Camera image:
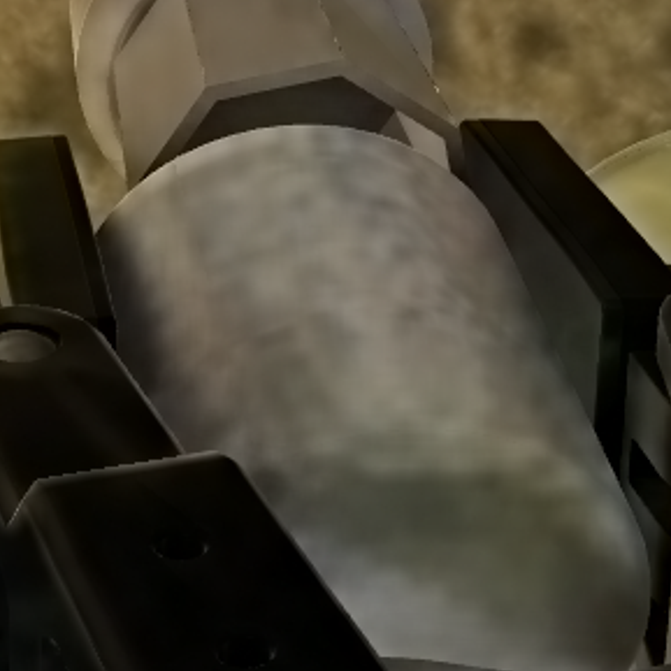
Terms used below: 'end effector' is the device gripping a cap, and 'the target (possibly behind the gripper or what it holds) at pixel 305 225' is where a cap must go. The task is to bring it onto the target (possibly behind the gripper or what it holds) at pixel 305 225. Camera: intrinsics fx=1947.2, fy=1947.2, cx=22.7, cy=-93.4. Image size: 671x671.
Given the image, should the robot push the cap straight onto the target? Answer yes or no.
No. Tilt the cap's rear end 11° toward the viewer, pivoting on its leading end. Move the cap 3.1 mm to the right and 2.4 mm toward the viewer. Then slide it straight on.
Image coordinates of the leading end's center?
(286, 292)
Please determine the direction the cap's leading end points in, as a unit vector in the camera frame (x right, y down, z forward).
[-0.06, -0.44, 0.90]
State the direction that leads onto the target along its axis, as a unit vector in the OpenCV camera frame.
[0.00, -0.27, 0.96]
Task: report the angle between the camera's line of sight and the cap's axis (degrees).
39°
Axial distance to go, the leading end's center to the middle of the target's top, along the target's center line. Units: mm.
6.0 mm
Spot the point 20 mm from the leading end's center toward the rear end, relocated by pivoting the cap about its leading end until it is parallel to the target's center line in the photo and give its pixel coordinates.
(321, 420)
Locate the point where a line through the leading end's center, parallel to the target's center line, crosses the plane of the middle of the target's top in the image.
(277, 259)
